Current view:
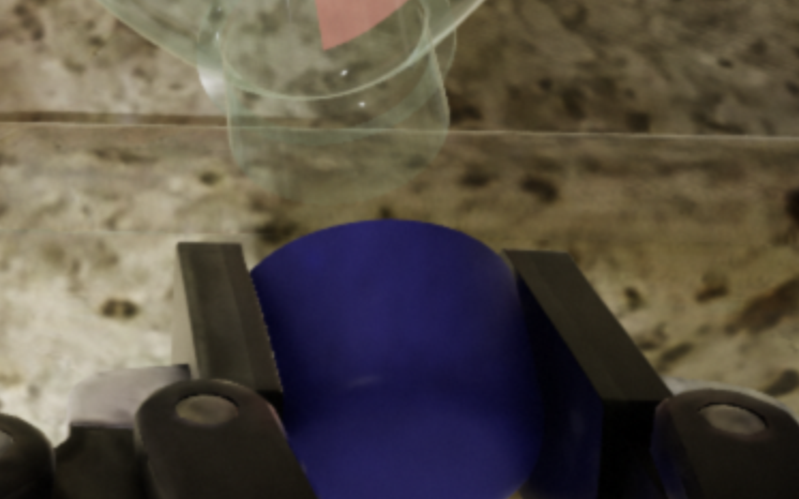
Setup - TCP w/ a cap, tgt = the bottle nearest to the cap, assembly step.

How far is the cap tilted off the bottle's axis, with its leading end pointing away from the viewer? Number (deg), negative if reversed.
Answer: -1

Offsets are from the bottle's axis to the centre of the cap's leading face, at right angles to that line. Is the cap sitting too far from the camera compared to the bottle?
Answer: Yes

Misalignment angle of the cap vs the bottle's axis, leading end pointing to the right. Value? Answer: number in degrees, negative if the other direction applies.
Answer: 0
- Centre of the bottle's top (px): (338, 128)
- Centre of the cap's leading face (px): (371, 313)
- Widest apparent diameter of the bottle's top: 224 px
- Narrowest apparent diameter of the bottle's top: 158 px
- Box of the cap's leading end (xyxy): [228, 216, 517, 398]
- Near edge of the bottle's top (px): (324, 46)
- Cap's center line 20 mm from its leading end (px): (397, 472)
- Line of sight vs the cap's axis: 52°
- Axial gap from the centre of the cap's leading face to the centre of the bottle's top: 2.11 cm
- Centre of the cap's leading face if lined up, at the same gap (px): (360, 265)
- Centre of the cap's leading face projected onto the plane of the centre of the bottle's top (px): (349, 176)
